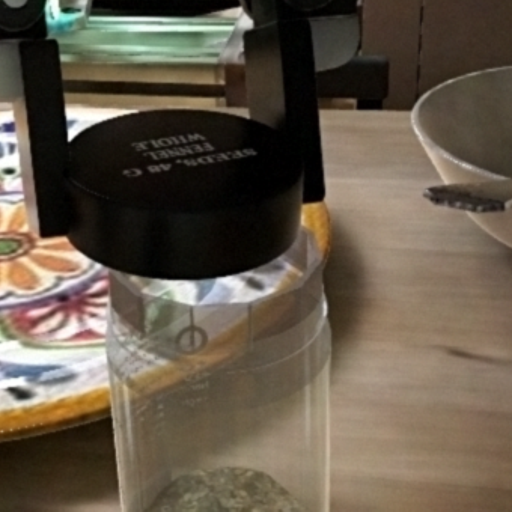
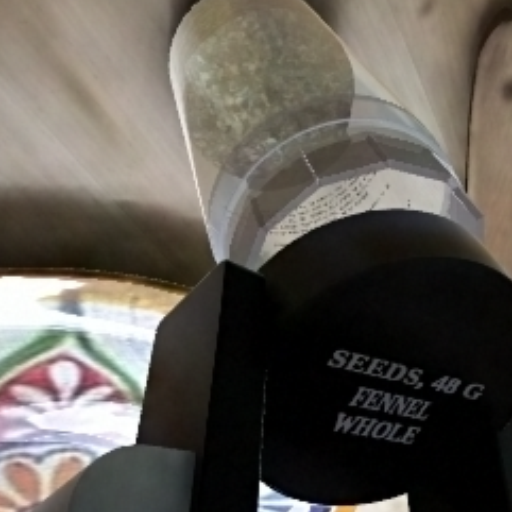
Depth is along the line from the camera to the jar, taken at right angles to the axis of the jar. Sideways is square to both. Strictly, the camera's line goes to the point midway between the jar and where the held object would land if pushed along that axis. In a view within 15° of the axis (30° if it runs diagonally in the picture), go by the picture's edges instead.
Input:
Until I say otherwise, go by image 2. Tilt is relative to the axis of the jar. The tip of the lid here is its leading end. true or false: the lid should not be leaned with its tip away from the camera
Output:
true

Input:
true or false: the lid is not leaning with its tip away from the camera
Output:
false

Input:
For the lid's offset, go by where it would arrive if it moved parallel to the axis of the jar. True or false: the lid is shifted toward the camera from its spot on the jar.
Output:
False

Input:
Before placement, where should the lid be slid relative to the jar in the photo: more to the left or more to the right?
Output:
It should be slid more to the right.
